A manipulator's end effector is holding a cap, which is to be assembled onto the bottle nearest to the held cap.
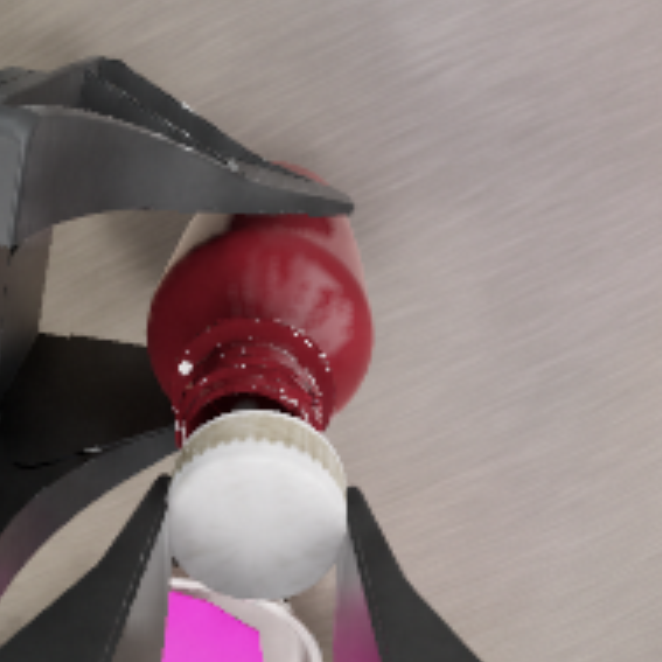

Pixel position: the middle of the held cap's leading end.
(258, 485)
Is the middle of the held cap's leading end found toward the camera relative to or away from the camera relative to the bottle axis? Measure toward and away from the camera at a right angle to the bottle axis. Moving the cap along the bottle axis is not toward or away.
away
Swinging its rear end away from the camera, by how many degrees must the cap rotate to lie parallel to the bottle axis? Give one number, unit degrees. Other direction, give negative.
1.4
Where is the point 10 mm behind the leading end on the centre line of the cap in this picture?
(255, 517)
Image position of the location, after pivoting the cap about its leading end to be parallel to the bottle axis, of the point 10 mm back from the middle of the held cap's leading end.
(255, 519)
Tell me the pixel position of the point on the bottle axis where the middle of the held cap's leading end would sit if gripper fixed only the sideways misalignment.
(243, 463)
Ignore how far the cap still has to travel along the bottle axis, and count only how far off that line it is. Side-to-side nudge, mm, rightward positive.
-3.0 mm
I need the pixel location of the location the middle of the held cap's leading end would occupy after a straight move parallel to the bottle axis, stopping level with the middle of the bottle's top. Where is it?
(260, 468)
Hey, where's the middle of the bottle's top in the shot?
(245, 446)
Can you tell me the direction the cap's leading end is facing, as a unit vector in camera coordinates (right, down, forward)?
[0.00, -0.33, 0.94]
